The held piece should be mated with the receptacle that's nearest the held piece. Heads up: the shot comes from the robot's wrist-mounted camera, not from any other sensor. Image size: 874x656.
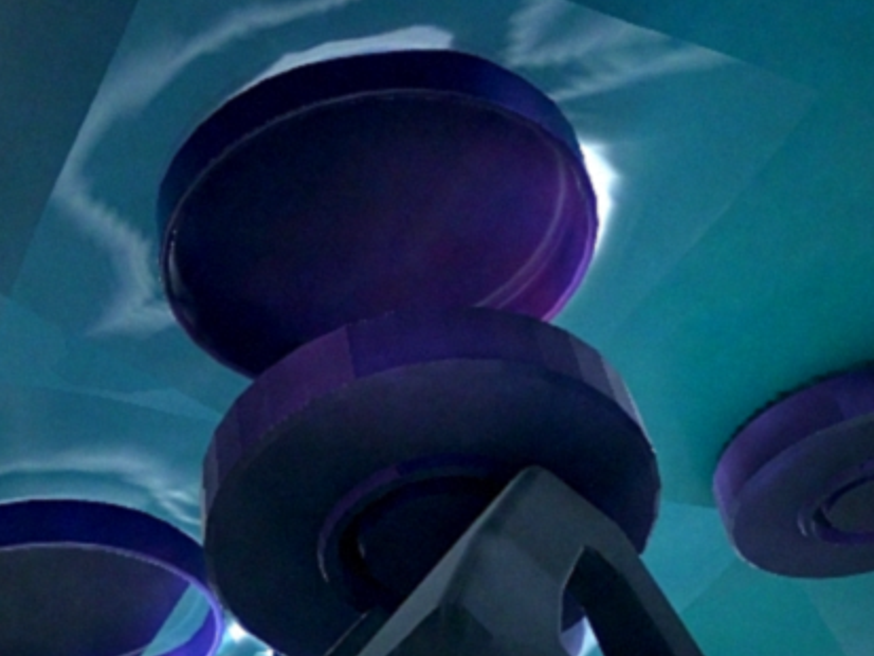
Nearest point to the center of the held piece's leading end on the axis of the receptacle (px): (420, 467)
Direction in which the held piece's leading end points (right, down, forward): [-0.15, -0.64, 0.76]
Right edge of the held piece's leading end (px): (633, 423)

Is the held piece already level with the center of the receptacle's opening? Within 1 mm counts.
No
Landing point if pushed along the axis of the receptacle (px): (382, 259)
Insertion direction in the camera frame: [-0.14, -0.75, 0.65]
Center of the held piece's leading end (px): (421, 467)

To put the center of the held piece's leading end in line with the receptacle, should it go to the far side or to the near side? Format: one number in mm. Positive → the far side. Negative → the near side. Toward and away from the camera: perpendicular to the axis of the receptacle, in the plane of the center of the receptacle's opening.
0
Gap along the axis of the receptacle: 36 mm
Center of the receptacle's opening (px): (382, 259)

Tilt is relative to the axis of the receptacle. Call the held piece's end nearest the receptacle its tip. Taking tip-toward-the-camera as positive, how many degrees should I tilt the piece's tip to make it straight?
9 degrees
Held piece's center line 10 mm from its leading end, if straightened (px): (433, 534)
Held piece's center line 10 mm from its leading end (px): (434, 526)
